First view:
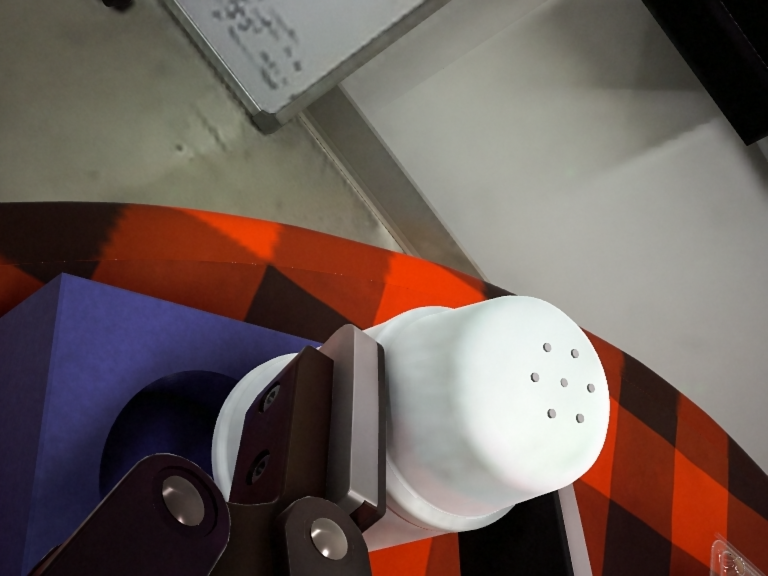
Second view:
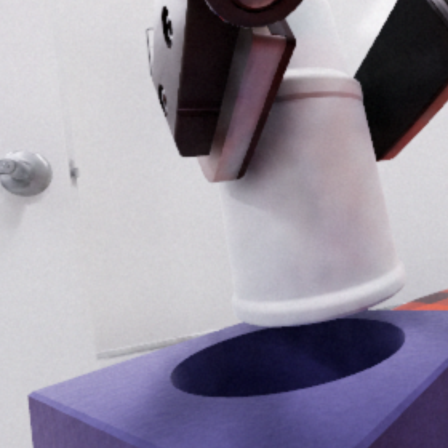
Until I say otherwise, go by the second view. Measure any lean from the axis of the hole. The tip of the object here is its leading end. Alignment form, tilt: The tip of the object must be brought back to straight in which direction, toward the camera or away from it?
The tip must be brought back 8° toward the camera.
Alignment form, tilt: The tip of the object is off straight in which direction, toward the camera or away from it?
The tip is off straight by 8° away from the camera.
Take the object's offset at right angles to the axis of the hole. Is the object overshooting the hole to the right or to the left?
right
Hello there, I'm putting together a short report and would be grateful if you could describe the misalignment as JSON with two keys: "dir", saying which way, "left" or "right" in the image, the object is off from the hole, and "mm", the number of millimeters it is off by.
{"dir": "right", "mm": 7.9}
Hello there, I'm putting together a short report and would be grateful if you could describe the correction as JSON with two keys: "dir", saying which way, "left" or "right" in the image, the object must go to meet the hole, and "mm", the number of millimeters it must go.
{"dir": "left", "mm": 7.9}
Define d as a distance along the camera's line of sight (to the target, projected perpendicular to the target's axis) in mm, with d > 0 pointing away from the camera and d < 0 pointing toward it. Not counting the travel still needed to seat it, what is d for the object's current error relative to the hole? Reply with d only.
17.5
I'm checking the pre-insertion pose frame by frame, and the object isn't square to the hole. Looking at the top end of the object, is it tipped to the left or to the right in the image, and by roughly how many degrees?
To the left, about 3°
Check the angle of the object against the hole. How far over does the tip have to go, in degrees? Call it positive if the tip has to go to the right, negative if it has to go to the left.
-3°
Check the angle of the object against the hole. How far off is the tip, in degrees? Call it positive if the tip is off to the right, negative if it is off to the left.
+3°
